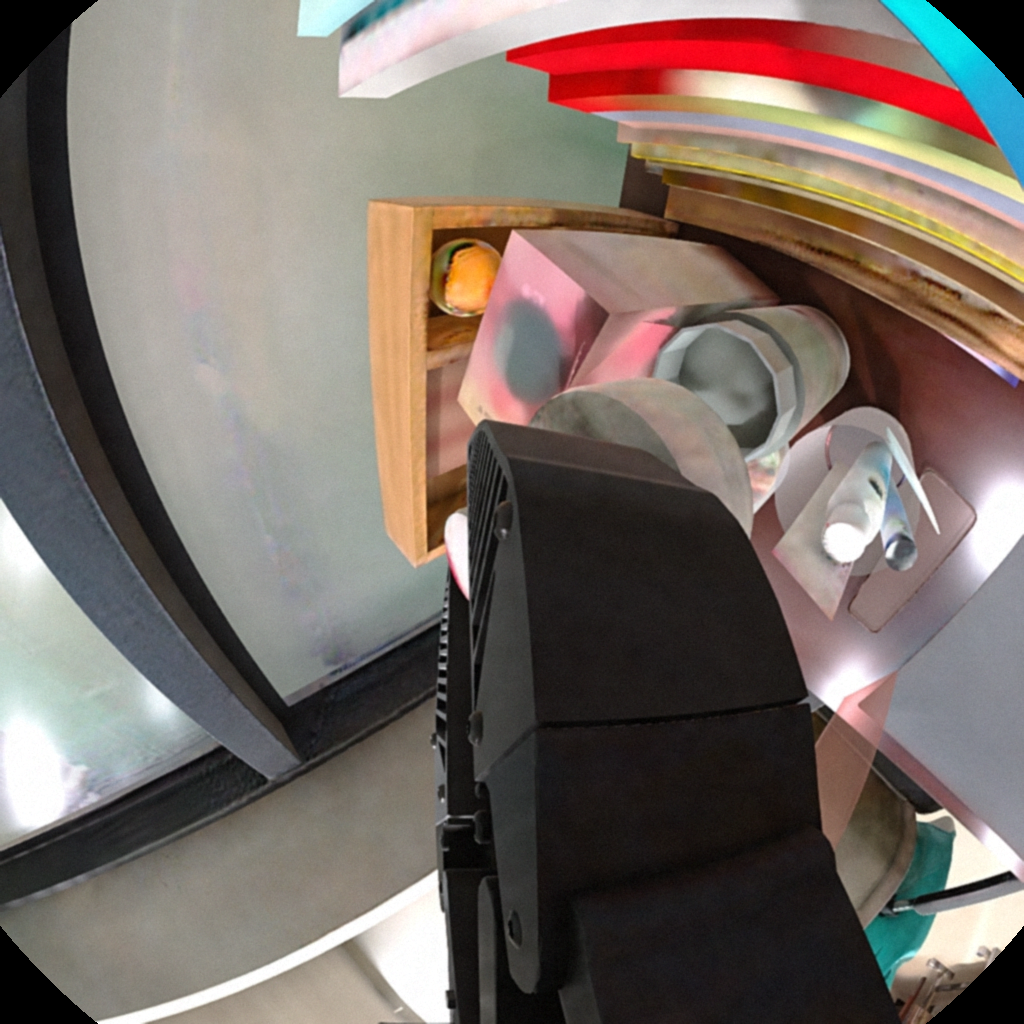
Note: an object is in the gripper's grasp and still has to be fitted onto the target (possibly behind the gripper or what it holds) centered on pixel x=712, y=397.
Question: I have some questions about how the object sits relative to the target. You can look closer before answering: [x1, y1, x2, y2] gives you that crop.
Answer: [440, 310, 1020, 890]
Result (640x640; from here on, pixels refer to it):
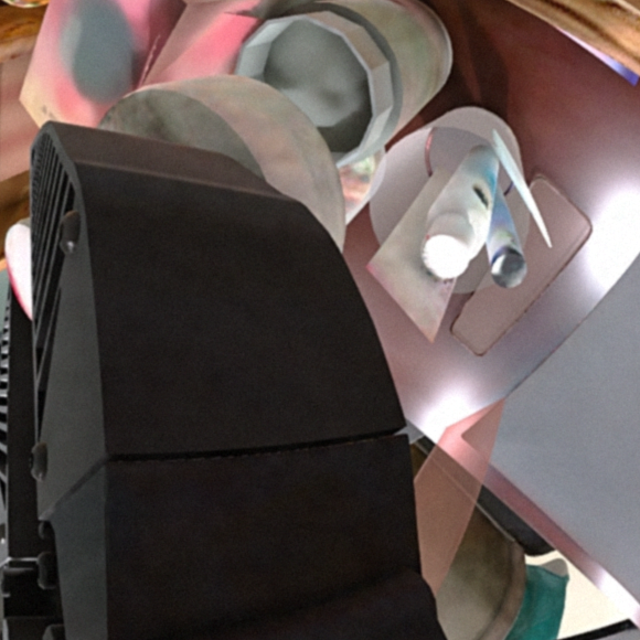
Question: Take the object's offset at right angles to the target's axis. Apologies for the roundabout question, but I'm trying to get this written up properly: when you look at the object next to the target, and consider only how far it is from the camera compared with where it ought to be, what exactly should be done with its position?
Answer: Move it farther from the camera
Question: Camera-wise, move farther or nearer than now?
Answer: Farther
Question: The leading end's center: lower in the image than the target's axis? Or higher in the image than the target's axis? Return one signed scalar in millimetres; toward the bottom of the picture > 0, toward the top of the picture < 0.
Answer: 16.2
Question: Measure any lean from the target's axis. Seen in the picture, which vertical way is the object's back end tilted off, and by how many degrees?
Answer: Up, 8°
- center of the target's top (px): [300, 96]
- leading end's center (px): [230, 203]
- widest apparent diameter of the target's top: 164 px
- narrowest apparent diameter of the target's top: 137 px
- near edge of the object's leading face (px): [331, 154]
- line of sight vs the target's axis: 29°
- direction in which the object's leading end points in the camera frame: [0.81, -0.26, 0.53]
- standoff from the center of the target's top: 60.6 mm
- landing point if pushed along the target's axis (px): [329, 136]
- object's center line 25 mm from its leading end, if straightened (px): [163, 247]
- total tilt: 8°
